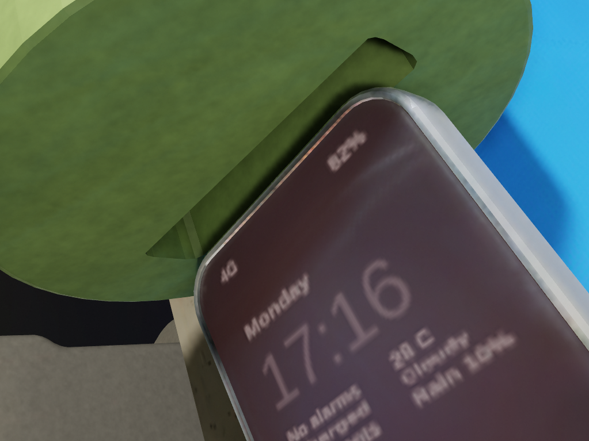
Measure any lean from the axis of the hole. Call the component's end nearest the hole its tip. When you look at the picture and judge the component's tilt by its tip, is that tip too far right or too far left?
The tip is too far left.
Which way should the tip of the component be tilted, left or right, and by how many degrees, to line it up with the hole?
Right, 5 degrees
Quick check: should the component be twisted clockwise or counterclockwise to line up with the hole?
clockwise
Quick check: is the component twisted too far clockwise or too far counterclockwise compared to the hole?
counterclockwise
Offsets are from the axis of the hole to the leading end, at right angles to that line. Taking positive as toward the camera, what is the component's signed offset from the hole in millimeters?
-1 mm
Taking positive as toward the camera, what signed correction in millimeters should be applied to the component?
+1 mm
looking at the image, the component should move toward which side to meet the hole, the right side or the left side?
the left side
